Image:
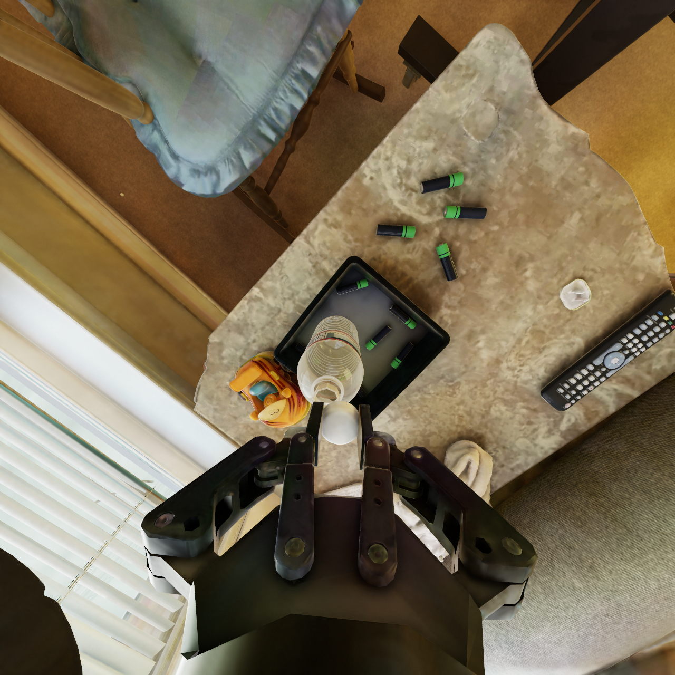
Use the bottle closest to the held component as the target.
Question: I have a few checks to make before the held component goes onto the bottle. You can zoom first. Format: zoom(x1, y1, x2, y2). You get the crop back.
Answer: zoom(300, 360, 400, 460)
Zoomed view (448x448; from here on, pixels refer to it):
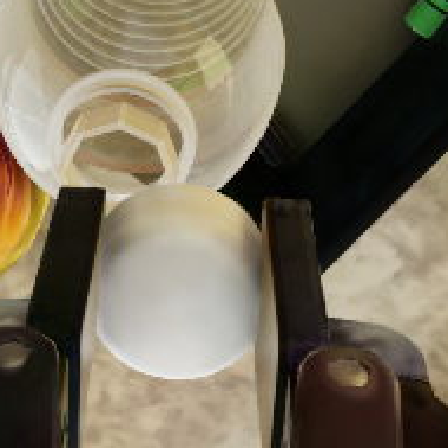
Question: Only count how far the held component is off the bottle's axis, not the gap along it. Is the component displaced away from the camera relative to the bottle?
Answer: No
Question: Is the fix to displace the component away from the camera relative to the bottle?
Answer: Yes
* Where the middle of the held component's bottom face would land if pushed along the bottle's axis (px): [183, 163]
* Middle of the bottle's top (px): [116, 176]
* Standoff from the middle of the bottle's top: 30.9 mm
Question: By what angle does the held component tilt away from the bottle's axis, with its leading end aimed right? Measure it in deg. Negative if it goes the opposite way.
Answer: 0
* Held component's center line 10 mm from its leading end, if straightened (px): [176, 302]
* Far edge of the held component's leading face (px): [170, 341]
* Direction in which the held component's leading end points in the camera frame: [0.03, -0.25, 0.97]
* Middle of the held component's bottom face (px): [178, 263]
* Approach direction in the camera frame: [0.04, -0.28, 0.96]
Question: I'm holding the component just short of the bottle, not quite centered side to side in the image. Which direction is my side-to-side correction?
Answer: Leftward.
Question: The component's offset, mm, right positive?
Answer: 11.6 mm
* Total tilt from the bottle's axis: 2°
